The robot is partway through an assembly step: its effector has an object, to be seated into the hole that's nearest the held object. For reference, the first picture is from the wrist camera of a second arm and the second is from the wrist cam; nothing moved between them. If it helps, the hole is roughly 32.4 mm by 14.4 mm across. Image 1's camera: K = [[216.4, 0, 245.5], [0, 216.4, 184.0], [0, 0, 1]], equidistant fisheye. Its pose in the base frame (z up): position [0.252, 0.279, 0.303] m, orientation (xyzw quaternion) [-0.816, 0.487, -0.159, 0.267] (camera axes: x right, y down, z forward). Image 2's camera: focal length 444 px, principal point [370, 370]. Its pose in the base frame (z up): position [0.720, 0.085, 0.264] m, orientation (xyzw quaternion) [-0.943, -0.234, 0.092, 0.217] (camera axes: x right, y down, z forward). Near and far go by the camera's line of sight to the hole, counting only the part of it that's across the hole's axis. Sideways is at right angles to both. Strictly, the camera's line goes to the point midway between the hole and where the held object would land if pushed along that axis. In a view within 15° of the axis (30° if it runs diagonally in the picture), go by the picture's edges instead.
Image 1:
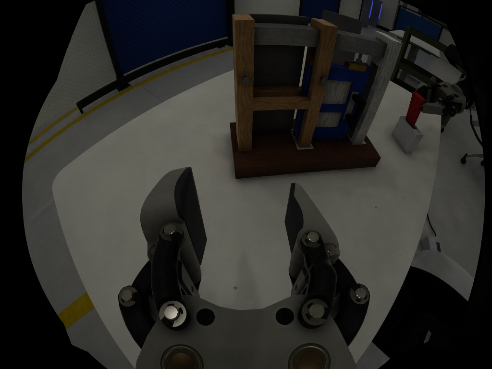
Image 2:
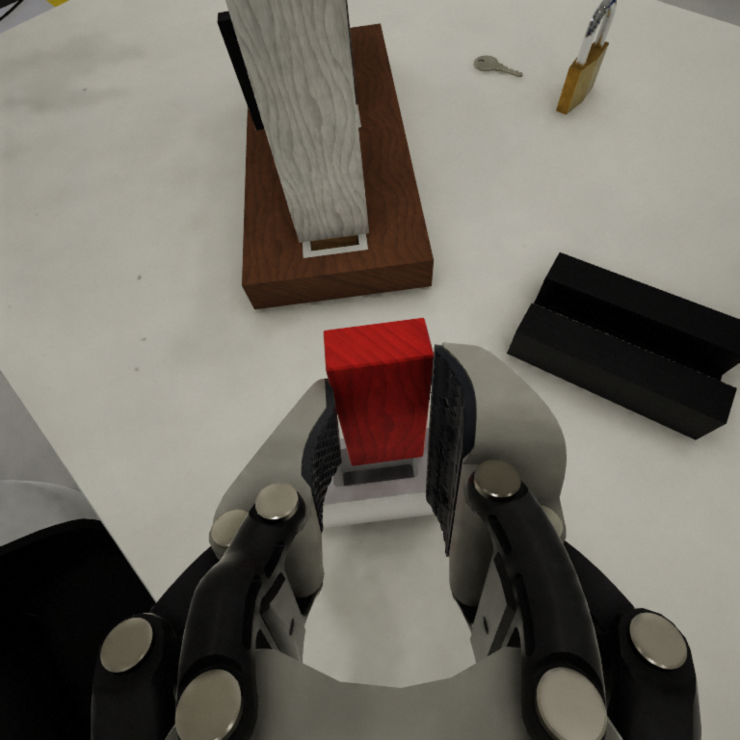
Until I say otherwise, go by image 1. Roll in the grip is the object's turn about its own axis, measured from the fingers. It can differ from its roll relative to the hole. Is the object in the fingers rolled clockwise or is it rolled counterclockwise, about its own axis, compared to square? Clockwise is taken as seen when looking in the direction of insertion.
counterclockwise

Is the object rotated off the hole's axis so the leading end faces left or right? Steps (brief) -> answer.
Leading end at [409, 122]
50 mm back along its center line: [416, 103]
If it were straight, that would be at [419, 103]
The difference has a component of 2.8 px left
At about 0.49 px/mm, that's 2.8 / 0.49 = 5.7 mm
Its top leans asin(5.7 / 50) = 7° that way, so its leading end points right
=> right

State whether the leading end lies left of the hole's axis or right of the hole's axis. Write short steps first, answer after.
Leading end at [409, 122], hole at [411, 124]
Gap along the axis ≈ 0.9 mm
Pushed straight in, it lands at [409, 122]
Its miss has a component of 2.4 px left
Scale that way ≈ 0.46 px/mm
Offset = 2.4 / 0.46 = 5.2 mm
=> left

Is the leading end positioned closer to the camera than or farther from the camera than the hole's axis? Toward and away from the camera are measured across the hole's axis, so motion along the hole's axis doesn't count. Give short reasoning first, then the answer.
Image 1: leading end at [409, 122], hole at [411, 124]
Image 2: leading end at [386, 456], hole at [374, 463]
Let g be the gap along the axis, d the offset away from image 1's camera, and s the offset to the right in image 1
s ≈ -5.2 mm
In image 1 it looks 1.4 mm out along the axis: 0.91 g + 0.41 d = 1.4
In image 2 it looks 1.5 mm out along the axis: 0.27 g - 0.85 d - 0.46 s = 1.5
Solving: g = 0.9 mm, d = 1.3 mm
=> farther
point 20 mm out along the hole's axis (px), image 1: [415, 117]
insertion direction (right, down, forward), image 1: [0.00, 0.59, 0.81]
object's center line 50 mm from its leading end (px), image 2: [380, 381]
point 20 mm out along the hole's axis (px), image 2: [370, 447]
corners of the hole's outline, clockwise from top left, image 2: [331, 450], [413, 440], [419, 476], [334, 487]
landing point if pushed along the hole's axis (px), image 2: [386, 456]

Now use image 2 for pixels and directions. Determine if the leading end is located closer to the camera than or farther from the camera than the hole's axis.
farther

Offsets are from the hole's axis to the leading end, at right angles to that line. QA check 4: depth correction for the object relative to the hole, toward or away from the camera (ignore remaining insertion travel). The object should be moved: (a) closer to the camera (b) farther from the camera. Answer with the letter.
a

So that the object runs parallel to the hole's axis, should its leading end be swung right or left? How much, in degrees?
right, 2°

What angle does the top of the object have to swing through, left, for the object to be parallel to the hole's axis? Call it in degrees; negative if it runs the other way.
2

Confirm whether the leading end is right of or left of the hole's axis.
right

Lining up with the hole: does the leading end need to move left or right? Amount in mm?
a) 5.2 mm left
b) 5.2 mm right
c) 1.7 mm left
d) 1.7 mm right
a
